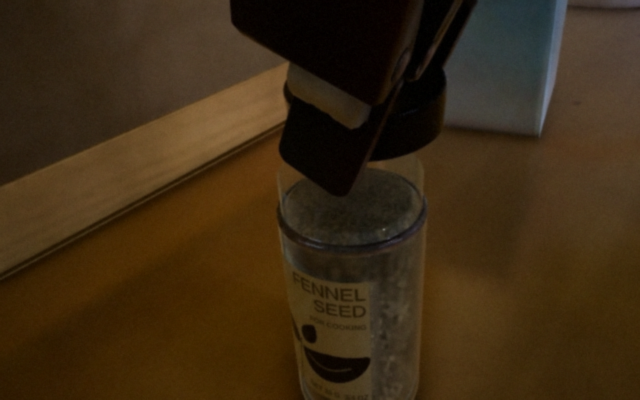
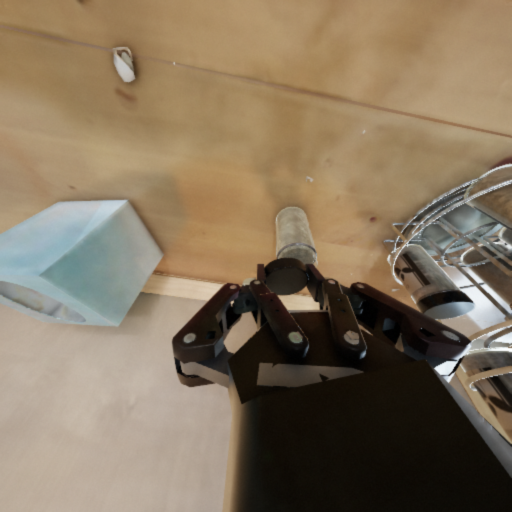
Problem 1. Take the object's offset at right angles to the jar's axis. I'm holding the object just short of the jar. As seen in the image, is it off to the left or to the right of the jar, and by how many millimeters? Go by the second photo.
To the left, 14 mm
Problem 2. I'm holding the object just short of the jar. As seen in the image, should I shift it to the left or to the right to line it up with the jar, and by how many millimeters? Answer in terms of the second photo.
To the right, 14 mm
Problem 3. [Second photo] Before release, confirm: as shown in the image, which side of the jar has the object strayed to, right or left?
Left
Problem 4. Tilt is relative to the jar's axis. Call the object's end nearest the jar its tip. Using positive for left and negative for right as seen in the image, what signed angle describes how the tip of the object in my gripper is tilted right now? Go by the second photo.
6°
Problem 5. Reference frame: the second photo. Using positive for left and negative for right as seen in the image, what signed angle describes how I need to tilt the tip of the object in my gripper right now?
-6°
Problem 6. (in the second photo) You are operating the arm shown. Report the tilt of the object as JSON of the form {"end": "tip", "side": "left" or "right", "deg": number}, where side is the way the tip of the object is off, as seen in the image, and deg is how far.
{"end": "tip", "side": "left", "deg": 6}
